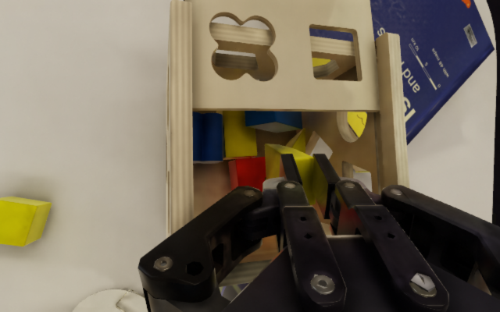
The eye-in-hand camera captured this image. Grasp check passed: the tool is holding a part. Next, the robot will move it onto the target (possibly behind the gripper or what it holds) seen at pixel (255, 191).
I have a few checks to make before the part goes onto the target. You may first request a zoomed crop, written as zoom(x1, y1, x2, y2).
zoom(150, 60, 400, 310)
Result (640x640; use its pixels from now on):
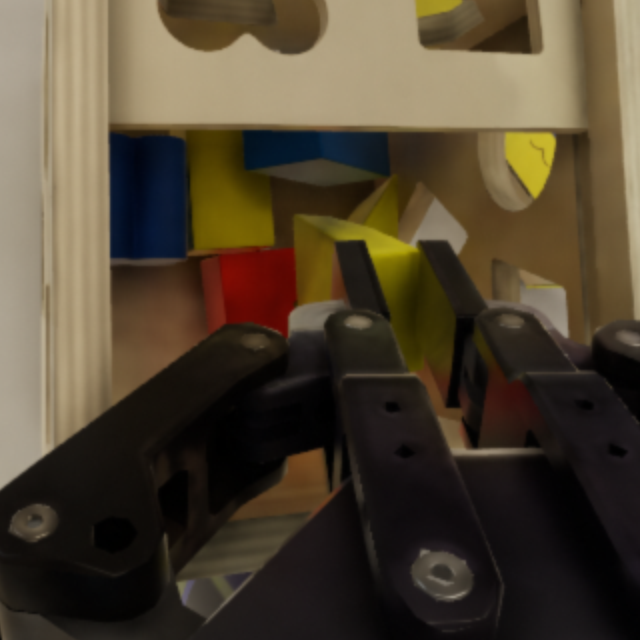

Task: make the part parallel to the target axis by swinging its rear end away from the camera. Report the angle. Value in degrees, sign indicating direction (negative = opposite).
3.5

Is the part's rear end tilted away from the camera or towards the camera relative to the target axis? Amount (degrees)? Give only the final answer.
3.5° towards

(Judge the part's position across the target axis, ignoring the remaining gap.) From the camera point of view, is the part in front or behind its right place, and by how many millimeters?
Behind, 7.2 mm

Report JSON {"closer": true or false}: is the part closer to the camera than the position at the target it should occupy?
{"closer": false}

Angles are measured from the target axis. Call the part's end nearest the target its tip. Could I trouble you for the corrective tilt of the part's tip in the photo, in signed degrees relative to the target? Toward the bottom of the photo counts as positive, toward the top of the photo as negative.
+16.2°

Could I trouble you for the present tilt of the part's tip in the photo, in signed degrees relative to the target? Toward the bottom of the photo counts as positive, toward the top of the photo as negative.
-16.2°

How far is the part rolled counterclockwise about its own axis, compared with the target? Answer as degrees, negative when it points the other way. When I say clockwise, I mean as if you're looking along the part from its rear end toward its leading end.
0.9
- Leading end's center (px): x=315, y=258
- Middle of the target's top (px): x=269, y=337
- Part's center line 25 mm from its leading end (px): x=344, y=277
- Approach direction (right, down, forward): [-0.30, 0.09, 0.95]
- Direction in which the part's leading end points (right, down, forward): [-0.24, -0.20, 0.95]
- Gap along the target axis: 27.3 mm
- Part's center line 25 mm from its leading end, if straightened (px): x=349, y=252
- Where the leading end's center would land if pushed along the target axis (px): x=285, y=264
